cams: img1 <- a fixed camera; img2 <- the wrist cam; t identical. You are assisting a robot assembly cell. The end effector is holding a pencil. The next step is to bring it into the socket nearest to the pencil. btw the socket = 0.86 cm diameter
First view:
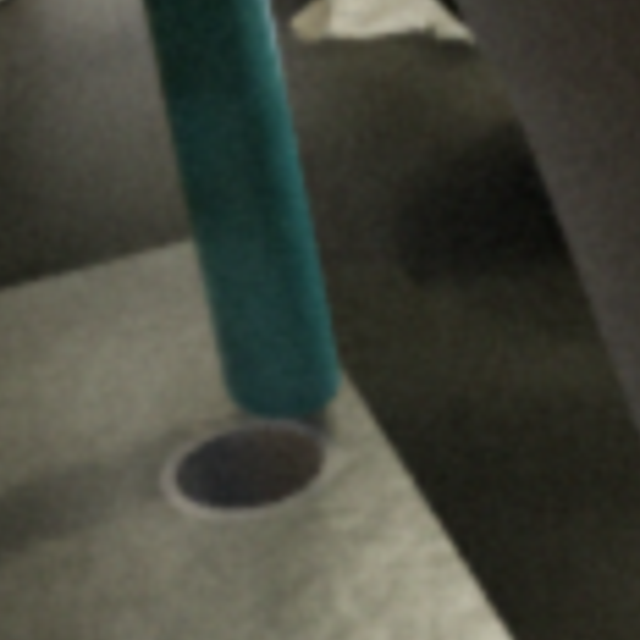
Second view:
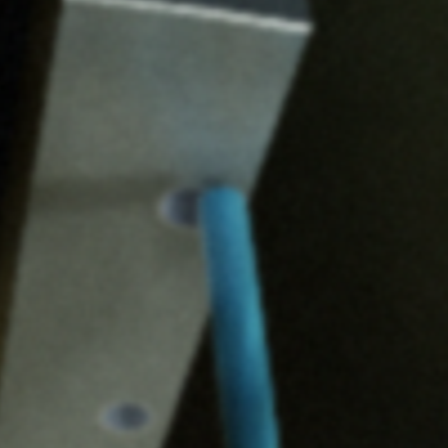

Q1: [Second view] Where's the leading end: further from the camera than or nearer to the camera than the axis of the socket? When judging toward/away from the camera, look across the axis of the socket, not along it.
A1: nearer

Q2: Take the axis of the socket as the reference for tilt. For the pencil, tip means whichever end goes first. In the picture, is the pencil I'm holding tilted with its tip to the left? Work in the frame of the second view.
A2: Yes

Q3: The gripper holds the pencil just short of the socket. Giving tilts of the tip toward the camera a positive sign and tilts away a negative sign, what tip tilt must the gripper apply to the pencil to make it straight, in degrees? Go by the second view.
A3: -5.1°

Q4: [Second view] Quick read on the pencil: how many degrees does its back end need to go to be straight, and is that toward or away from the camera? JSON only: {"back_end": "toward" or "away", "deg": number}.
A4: {"back_end": "toward", "deg": 5.1}

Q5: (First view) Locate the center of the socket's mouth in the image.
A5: [248, 466]

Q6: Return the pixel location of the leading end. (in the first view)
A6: [284, 396]

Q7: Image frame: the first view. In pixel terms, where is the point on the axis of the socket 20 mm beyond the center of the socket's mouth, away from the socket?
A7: [149, 142]

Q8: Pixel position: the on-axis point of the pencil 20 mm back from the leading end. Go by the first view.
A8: [221, 86]

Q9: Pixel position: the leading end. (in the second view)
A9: [221, 198]

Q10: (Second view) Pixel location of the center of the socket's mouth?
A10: [191, 208]

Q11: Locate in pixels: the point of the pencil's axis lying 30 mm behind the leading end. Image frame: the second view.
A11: [242, 366]

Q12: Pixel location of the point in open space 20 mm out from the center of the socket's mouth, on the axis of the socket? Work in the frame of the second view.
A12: [194, 308]

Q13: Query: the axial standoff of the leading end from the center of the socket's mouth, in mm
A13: 1.3 mm

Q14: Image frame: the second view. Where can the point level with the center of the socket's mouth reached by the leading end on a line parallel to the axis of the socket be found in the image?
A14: [220, 191]

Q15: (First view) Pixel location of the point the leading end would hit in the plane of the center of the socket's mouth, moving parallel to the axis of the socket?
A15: [290, 416]
